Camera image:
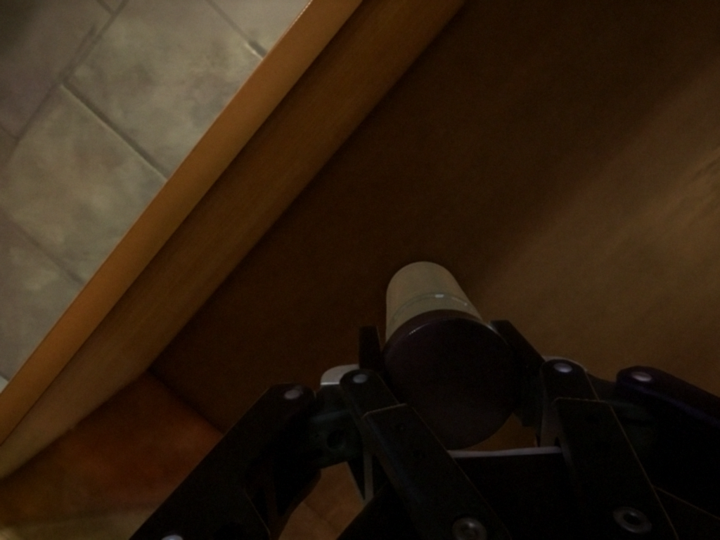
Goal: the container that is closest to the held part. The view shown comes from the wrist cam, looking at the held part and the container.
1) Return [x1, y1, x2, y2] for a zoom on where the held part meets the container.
[350, 240, 600, 490]
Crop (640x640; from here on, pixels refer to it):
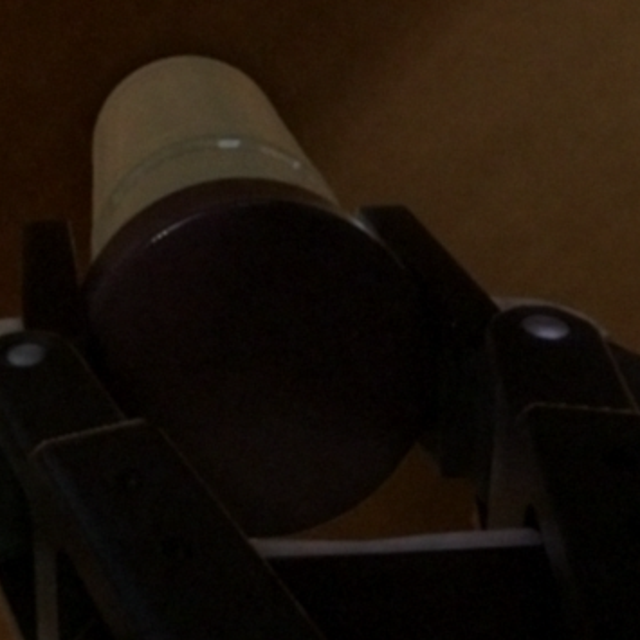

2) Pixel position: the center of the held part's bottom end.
(237, 338)

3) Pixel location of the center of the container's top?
(228, 287)

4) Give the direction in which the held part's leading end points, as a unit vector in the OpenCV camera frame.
[-0.02, -0.15, 0.99]

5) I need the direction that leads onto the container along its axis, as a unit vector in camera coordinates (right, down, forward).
[0.07, -0.19, 0.98]

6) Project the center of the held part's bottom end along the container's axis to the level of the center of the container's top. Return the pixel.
(220, 277)

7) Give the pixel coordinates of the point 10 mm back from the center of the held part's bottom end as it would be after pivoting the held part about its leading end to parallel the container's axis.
(247, 372)

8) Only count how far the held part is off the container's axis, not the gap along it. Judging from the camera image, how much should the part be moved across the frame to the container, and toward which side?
0.7 mm toward the right

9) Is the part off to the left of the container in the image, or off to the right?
It's off to the left.

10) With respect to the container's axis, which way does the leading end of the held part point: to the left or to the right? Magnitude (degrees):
Left, 5.4°

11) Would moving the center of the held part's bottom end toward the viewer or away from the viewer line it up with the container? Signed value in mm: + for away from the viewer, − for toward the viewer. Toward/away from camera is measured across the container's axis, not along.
1.8

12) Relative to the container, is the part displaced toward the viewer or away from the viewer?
Toward the viewer
